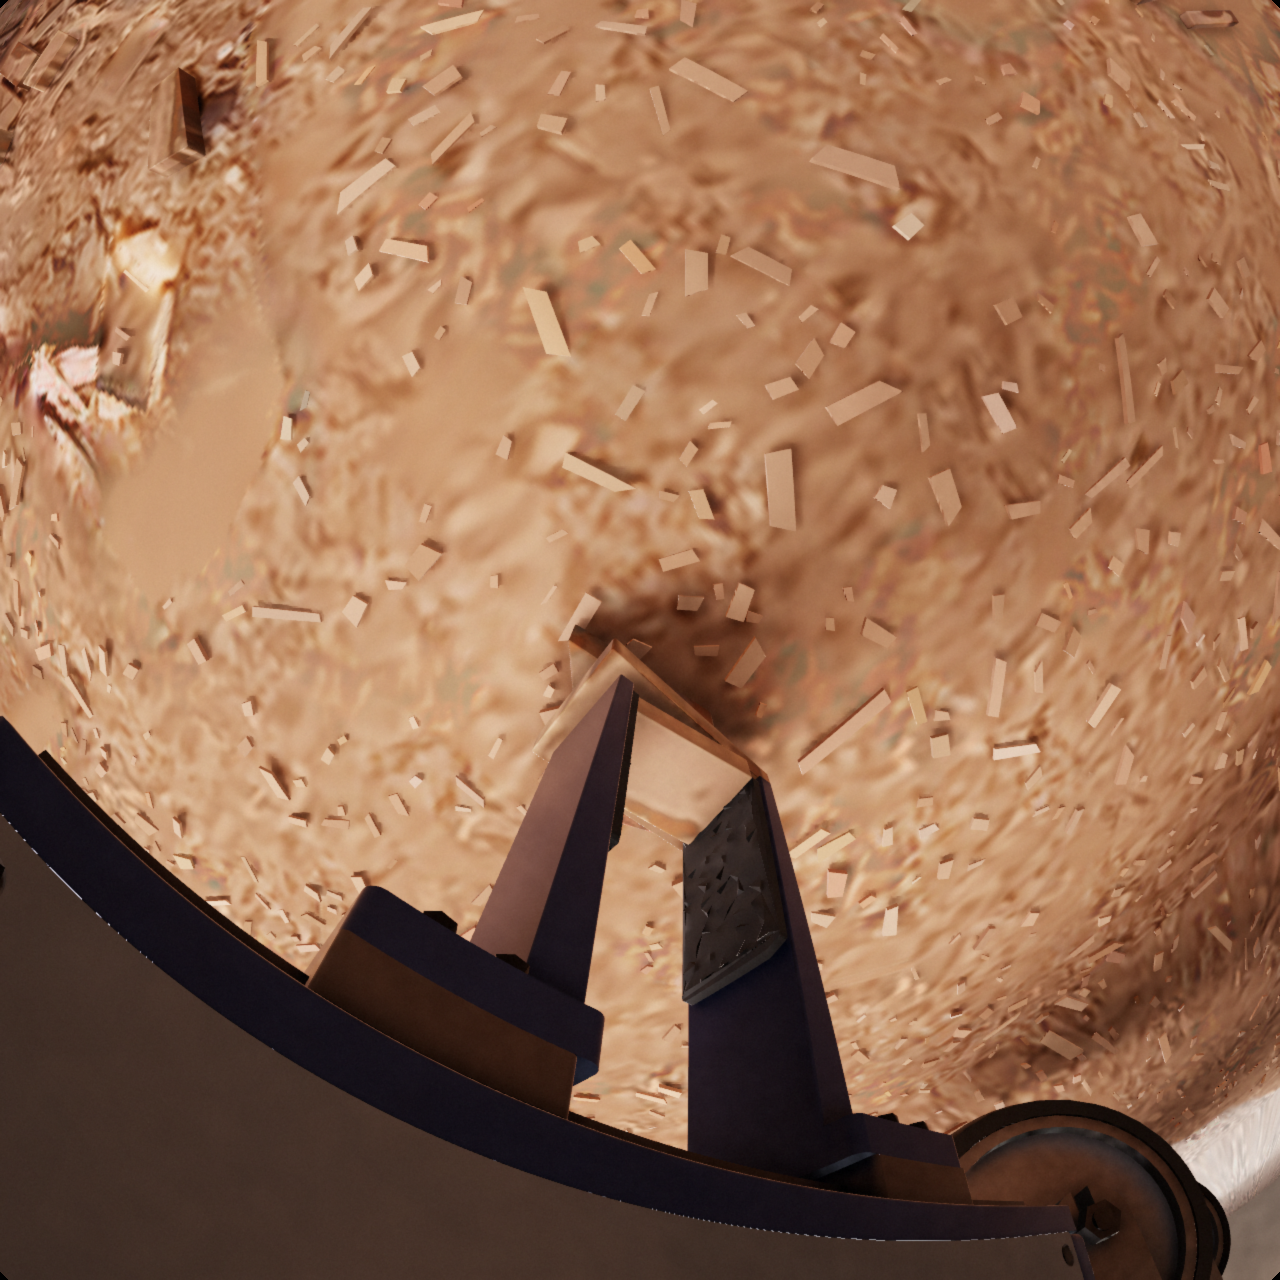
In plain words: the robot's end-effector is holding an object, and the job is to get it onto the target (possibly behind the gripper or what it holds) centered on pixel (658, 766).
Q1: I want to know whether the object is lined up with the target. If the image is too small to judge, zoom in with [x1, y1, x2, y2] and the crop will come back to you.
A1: [420, 470, 840, 890]
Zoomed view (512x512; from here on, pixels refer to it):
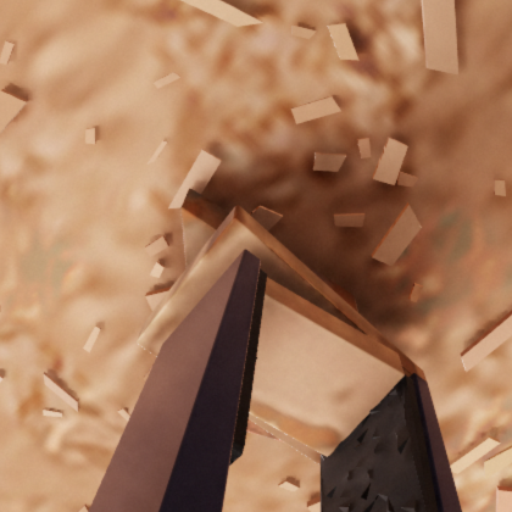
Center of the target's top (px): (290, 361)
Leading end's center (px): (295, 356)
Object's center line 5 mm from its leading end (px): (296, 369)
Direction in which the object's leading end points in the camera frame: [0.01, -0.30, 0.95]
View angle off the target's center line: 29°
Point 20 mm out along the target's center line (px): (291, 415)
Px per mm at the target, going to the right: 5.0
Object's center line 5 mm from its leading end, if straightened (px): (296, 369)
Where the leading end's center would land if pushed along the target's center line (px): (295, 349)

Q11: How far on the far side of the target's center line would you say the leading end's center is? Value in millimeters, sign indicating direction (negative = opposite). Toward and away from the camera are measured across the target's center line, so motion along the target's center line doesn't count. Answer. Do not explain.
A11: -3

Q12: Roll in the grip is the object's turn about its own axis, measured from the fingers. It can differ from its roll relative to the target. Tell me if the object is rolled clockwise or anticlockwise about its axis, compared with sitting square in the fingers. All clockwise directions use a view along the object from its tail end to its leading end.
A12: Anticlockwise
